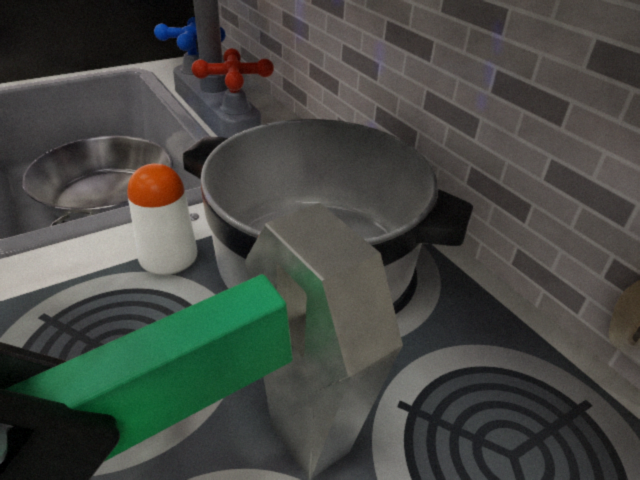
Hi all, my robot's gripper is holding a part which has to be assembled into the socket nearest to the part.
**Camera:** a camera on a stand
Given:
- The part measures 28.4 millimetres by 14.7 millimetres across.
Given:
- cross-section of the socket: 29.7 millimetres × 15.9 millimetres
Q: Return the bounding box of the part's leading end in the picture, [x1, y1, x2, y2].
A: [263, 270, 294, 362]
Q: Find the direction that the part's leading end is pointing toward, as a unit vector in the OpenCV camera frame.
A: [0.85, -0.37, 0.37]
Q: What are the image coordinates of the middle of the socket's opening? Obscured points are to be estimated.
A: (290, 312)
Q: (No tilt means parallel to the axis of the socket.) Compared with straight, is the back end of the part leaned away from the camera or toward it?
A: Away from the camera
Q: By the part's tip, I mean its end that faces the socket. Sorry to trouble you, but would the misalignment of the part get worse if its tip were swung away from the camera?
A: No
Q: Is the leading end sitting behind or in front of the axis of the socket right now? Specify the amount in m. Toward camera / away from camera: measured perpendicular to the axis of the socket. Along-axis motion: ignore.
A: In front, 0.0001 m
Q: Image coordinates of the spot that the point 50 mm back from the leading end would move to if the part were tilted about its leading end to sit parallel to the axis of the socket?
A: (115, 398)
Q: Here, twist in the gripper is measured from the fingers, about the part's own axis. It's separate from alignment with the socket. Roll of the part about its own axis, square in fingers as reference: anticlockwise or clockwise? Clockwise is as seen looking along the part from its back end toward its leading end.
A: Clockwise
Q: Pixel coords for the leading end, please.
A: (279, 317)
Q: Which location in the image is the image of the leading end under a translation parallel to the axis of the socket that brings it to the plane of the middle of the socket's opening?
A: (291, 312)
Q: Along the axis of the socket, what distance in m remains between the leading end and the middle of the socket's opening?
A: 0.0041 m
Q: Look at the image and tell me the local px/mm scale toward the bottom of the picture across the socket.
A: 3.2
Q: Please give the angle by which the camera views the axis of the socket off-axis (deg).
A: 67.6 deg
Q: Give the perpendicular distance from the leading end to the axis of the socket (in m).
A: 0.0002 m
